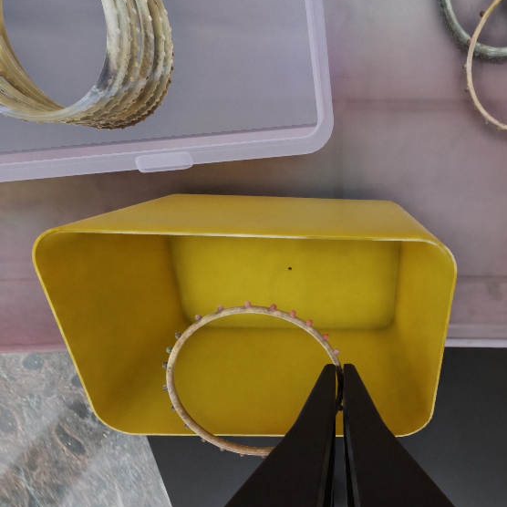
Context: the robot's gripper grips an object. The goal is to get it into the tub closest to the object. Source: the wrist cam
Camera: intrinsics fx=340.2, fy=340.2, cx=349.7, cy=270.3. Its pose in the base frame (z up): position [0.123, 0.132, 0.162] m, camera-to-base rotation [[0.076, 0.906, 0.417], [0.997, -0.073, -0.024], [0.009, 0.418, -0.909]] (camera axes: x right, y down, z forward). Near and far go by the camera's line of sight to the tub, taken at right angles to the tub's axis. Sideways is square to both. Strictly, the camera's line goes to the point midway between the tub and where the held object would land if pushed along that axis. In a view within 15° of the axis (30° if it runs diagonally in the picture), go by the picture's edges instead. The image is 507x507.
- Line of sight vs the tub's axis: 40°
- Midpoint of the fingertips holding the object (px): (339, 378)
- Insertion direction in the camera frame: [-0.01, -0.42, 0.91]

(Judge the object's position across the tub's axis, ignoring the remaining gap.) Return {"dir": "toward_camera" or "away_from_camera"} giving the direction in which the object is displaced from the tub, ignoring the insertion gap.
{"dir": "away_from_camera"}

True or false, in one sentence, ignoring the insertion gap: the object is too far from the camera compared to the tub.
True, it is too far from the camera.
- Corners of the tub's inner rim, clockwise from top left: (26, 229), (458, 241), (425, 435), (103, 430)
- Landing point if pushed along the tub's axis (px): (264, 362)
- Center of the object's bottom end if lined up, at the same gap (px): (249, 368)
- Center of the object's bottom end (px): (257, 383)
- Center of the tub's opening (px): (257, 348)

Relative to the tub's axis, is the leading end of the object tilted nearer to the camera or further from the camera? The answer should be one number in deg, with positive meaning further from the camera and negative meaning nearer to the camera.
+6

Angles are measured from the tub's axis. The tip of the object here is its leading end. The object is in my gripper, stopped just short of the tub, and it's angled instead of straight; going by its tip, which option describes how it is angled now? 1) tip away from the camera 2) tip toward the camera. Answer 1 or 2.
1

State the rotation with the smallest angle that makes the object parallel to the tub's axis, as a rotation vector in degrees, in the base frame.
[1, 6, 0]

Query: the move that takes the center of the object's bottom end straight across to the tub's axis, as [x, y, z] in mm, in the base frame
[-6.0, -1.4, 0.0]

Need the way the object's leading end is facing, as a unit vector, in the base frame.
[0.10, -0.02, -0.99]
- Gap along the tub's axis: 10 mm
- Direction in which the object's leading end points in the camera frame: [-0.02, -0.32, 0.95]
